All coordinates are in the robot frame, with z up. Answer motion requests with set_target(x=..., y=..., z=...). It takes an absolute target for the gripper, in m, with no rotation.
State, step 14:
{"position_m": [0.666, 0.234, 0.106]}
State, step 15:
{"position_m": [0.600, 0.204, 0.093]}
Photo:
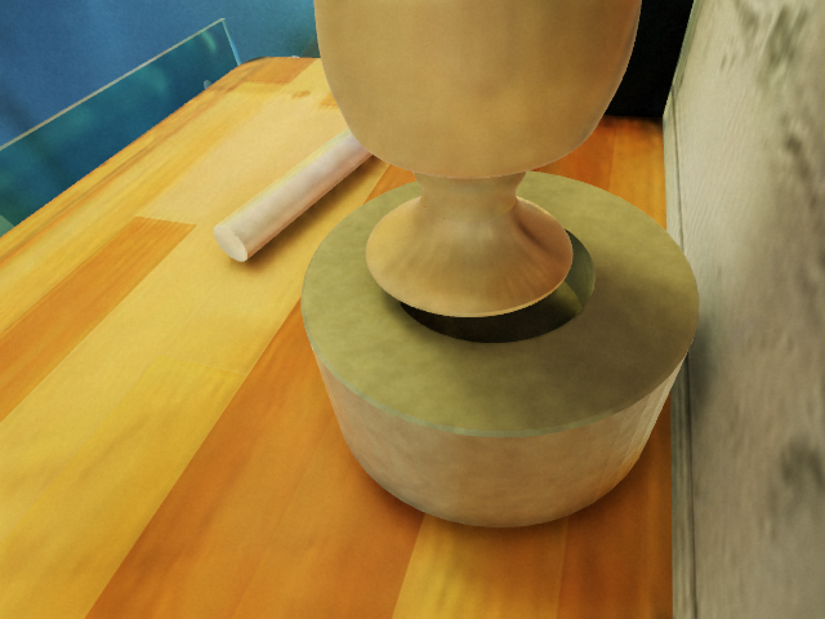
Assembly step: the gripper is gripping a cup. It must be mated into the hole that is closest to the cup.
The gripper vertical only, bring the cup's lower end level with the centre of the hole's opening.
set_target(x=0.600, y=0.204, z=0.089)
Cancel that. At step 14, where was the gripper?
[0.666, 0.234, 0.106]
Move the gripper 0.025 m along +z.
set_target(x=0.600, y=0.204, z=0.118)
